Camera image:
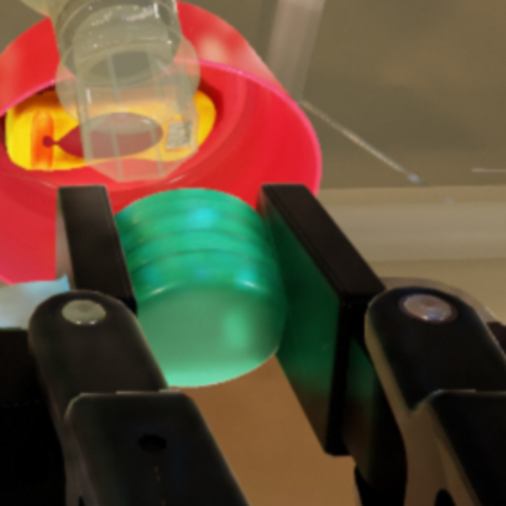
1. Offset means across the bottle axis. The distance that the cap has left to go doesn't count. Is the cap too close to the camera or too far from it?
Too close

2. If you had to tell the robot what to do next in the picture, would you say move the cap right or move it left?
I'd say move it left.

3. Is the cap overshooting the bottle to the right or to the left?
right

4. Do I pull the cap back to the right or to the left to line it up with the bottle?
left
